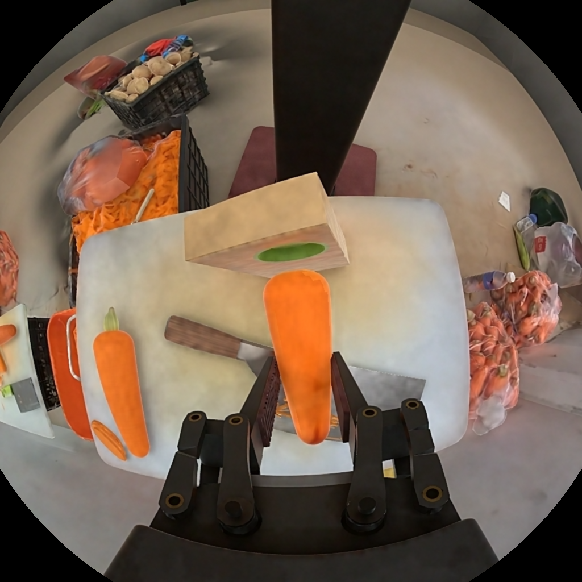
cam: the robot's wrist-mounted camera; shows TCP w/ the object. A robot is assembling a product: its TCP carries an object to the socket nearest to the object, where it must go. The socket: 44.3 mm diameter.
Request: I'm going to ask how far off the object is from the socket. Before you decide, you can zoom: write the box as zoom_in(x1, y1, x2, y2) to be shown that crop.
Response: zoom_in(160, 120, 470, 430)
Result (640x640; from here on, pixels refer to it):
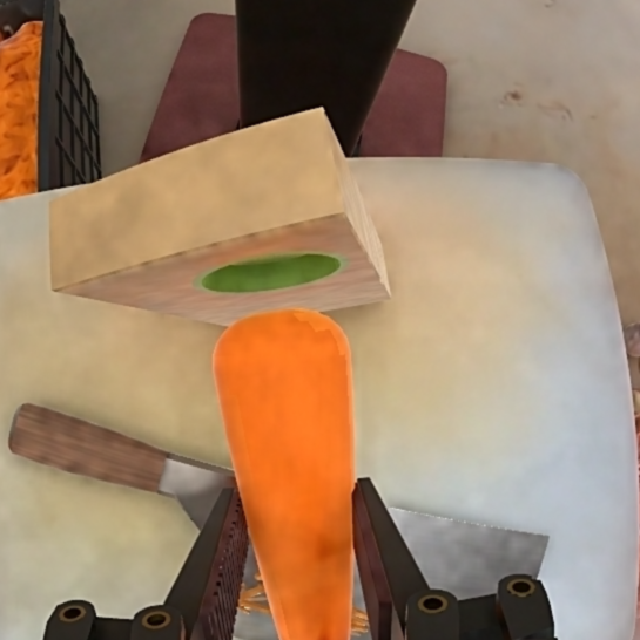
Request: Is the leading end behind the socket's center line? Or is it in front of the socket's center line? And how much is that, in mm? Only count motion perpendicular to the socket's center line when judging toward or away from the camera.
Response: behind, 8.7 mm
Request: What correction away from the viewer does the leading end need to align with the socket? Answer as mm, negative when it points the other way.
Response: -8.7
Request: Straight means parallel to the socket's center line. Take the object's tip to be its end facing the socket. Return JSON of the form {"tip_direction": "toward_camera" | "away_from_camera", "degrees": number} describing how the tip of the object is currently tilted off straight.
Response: {"tip_direction": "toward_camera", "degrees": 8}
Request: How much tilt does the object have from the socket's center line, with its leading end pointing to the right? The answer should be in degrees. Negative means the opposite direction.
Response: 1
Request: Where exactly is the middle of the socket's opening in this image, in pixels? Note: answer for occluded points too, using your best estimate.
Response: (271, 275)
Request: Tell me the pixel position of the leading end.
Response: (275, 310)
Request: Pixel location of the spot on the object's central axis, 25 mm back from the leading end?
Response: (284, 385)
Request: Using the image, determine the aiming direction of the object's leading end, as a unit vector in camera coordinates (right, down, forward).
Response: [-0.13, -0.99, -0.07]
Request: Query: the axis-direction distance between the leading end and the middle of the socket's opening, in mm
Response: 10.1 mm
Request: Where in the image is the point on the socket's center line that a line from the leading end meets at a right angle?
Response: (275, 306)
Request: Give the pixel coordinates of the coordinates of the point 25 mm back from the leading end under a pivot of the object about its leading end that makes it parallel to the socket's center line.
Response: (286, 386)
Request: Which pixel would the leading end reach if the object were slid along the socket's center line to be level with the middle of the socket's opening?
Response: (271, 281)
